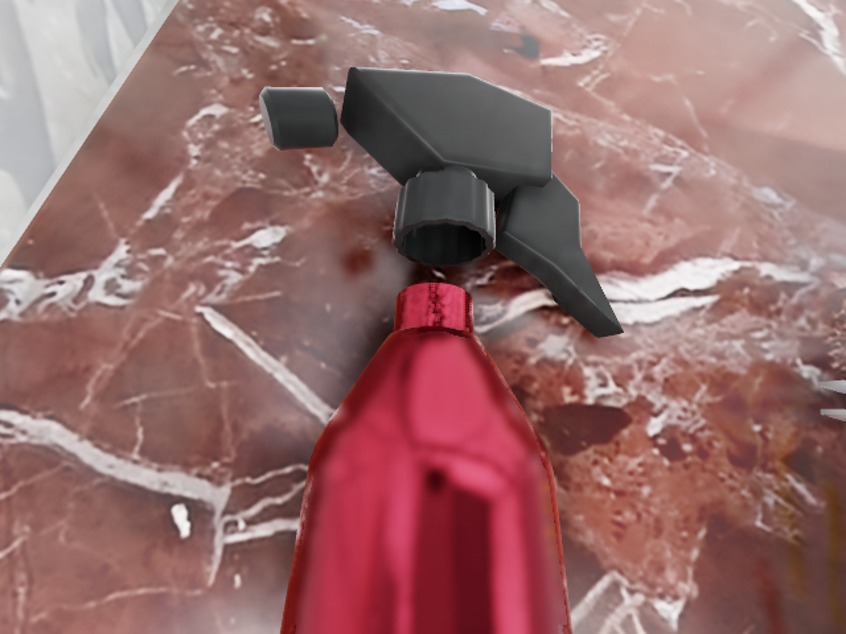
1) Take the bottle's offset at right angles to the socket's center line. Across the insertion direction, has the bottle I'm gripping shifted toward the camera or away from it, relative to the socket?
It has shifted away from the camera.
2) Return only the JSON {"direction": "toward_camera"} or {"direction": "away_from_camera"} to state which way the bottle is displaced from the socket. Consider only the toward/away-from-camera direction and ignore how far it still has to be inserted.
{"direction": "away_from_camera"}
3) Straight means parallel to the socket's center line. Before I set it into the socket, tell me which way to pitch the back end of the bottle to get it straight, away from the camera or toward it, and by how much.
Away from the camera by 9°
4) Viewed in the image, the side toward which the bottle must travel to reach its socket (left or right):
Right
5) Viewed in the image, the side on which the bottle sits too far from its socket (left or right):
Left
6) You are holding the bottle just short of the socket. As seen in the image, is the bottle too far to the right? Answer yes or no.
No
